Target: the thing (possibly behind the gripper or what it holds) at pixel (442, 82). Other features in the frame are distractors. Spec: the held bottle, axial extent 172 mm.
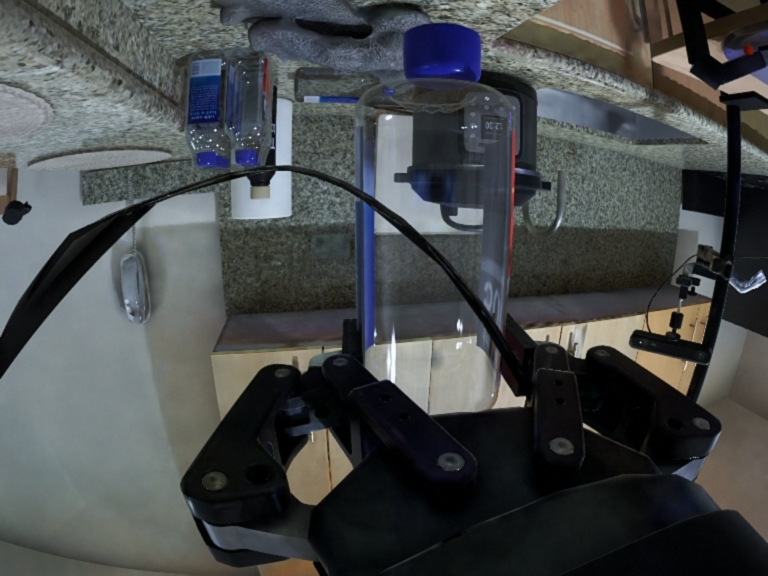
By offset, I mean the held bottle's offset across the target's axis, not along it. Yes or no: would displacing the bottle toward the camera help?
Yes
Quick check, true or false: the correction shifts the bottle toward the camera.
True
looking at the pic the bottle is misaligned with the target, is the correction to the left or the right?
to the right
